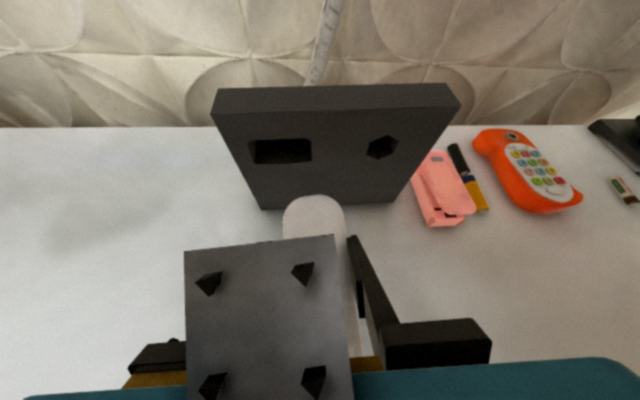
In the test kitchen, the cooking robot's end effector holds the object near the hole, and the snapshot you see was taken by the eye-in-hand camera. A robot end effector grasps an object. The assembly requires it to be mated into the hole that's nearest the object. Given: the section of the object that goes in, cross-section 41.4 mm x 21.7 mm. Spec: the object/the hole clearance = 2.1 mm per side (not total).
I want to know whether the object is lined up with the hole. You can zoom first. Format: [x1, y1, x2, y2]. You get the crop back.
[210, 80, 410, 280]
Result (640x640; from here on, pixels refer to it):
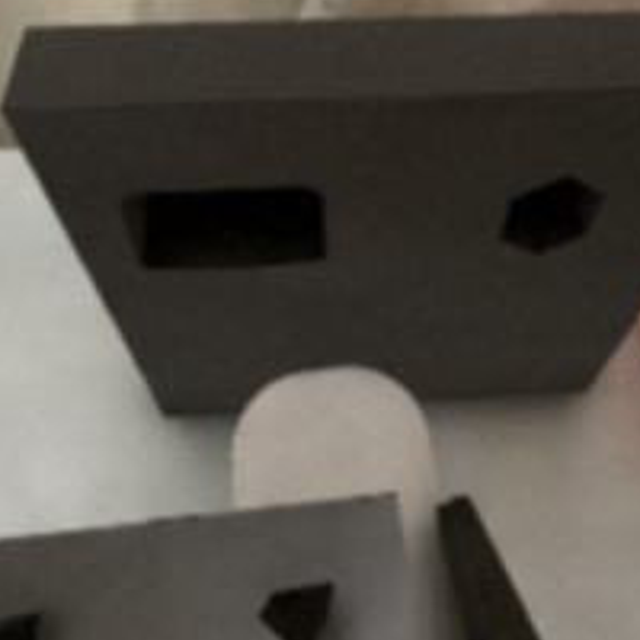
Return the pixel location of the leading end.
[325, 377]
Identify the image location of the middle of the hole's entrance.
[228, 232]
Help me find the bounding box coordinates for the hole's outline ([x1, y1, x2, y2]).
[119, 186, 326, 269]
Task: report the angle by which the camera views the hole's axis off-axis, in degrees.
46.2
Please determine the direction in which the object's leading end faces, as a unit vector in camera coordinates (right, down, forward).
[-0.11, -0.96, 0.25]
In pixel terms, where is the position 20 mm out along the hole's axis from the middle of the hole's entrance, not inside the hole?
[226, 300]
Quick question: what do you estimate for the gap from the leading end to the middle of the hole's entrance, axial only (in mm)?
33
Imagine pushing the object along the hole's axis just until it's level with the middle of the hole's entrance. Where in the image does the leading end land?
[318, 264]
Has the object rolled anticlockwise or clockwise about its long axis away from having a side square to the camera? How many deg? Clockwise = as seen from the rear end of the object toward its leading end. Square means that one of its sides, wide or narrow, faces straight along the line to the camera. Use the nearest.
8.0° anticlockwise
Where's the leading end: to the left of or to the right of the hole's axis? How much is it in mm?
21 mm right
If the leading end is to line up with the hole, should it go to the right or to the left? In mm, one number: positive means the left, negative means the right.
21
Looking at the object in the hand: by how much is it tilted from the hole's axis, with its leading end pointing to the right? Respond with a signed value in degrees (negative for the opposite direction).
-3.3
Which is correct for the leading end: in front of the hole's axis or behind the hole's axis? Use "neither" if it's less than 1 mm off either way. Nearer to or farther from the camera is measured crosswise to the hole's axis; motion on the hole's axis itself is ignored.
behind
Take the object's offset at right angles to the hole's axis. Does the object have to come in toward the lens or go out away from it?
in
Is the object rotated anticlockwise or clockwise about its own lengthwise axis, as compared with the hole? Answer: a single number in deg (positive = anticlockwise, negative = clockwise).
9.8
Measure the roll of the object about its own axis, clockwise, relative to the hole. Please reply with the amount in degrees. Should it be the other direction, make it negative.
-9.8
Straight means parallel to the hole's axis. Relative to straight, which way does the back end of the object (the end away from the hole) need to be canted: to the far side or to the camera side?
Camera side
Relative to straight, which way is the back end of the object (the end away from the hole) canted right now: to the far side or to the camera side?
Far side
